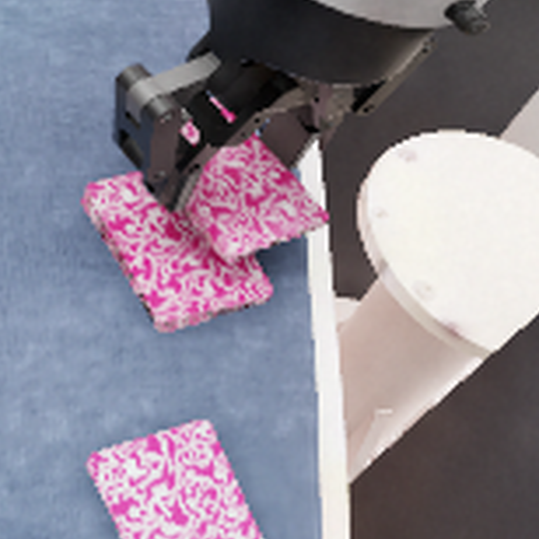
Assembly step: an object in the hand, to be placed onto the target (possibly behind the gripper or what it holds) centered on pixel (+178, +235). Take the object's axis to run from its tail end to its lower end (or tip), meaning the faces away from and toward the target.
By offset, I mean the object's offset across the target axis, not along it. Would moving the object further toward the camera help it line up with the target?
Yes
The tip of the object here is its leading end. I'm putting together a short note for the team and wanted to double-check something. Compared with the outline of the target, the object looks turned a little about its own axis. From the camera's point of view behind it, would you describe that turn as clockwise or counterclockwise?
Counterclockwise
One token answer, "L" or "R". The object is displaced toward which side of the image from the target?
R
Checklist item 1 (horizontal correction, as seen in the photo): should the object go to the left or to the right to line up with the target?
Left
